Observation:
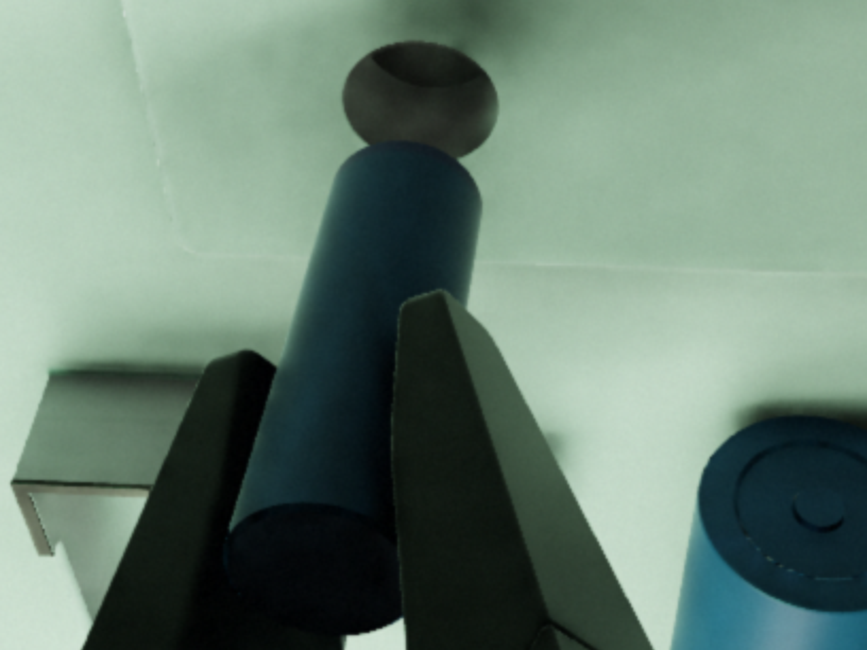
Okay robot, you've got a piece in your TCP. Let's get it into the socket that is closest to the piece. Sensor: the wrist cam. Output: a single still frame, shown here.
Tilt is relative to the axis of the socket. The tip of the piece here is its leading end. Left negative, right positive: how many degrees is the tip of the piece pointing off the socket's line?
3°

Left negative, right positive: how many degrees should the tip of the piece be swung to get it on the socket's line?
-3°

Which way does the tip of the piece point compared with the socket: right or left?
Right

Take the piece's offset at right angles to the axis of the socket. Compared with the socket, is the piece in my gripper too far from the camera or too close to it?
It's too far from the camera.

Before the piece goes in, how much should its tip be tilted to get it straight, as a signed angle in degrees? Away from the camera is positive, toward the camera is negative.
-6°
